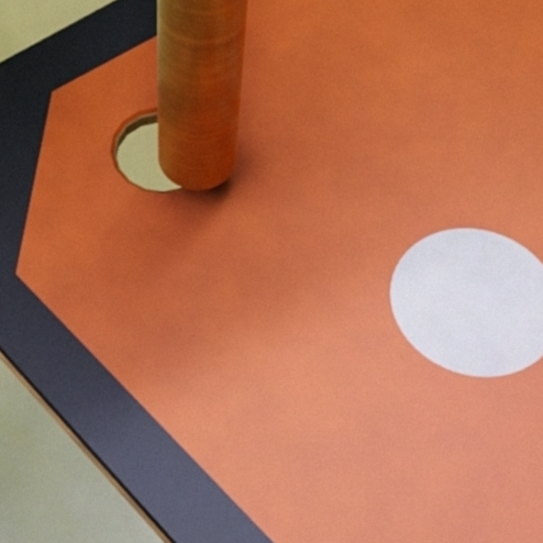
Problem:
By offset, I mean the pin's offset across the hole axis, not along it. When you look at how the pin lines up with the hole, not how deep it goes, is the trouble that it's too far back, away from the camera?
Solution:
No
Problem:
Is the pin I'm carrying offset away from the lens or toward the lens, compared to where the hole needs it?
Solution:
It's offset toward the lens.
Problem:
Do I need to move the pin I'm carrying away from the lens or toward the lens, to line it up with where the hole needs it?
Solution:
I need to move it away from the lens.
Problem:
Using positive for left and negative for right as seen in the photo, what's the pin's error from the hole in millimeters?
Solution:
-3.8 mm
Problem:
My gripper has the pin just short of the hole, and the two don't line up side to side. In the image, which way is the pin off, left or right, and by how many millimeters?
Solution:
Right, 3.8 mm
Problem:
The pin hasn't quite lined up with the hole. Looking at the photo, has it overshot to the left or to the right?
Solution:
It has overshot to the right.
